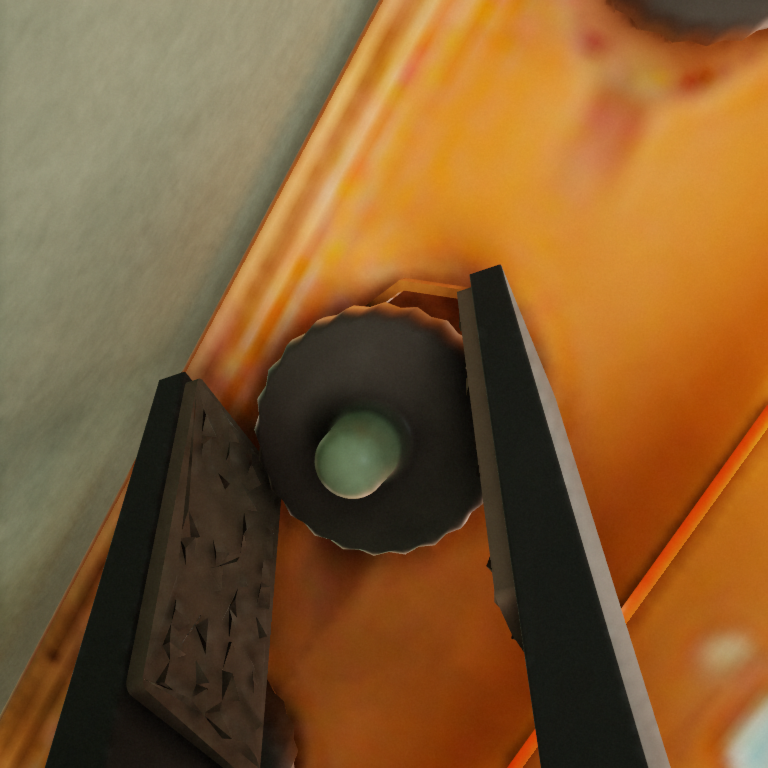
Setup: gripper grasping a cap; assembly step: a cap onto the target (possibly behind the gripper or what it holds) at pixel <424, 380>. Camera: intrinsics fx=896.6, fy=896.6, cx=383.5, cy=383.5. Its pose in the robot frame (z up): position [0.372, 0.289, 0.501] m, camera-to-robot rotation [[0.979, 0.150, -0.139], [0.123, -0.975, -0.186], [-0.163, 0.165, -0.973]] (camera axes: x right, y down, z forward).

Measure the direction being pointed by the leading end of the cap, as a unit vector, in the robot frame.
[0.04, 0.03, -1.00]
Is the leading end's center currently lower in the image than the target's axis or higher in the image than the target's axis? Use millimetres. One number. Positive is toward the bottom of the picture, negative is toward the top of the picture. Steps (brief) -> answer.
Leading end at x=386, y=422, target at x=424, y=380
Gap along the axis ≈ 3.1 mm
Pushed straight on, it lands at x=389, y=418
Its miss has a component of 39.2 px toward the bottom of the picture
Scale that way ≈ 6.54 px/mm
Offset = 39.2 / 6.54 = 6.0 mm
=> 6.0
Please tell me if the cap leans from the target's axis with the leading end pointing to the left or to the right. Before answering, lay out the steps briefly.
Leading end at x=386, y=422
20 mm back along its center line: x=353, y=459
If it were straight, that would be at x=361, y=455
The difference has a component of 7.3 px to the left
At about 7.77 px/mm, that's 7.3 / 7.77 = 0.9 mm
Its rear end leans asin(0.9 / 20) = 3° that way, so its leading end points to the right
=> Right
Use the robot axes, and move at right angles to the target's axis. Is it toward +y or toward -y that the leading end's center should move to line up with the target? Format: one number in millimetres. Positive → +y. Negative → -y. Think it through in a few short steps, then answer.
Move to the right ≈ 5.2 mm, along [0.99, 0.12, 0.00]
Move toward the bottom of the picture ≈ -6.0 mm, along [0.12, -0.99, 0.00]
y: 5.2 × 0.12 + -6.0 × -0.99 = 6.6 mm
=> 6.6
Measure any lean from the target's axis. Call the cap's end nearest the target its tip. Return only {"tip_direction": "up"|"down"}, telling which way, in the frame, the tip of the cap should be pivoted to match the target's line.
{"tip_direction": "down"}
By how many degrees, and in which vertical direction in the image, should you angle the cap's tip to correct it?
2° down
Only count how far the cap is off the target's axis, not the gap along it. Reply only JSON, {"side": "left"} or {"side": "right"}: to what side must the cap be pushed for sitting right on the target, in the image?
{"side": "right"}
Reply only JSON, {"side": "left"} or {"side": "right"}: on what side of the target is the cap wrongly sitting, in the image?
{"side": "left"}
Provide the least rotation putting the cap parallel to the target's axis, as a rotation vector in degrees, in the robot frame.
[-2, 2, 0]
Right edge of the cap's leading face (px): x=508, y=428
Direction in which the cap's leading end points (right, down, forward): [0.21, -0.19, 0.96]
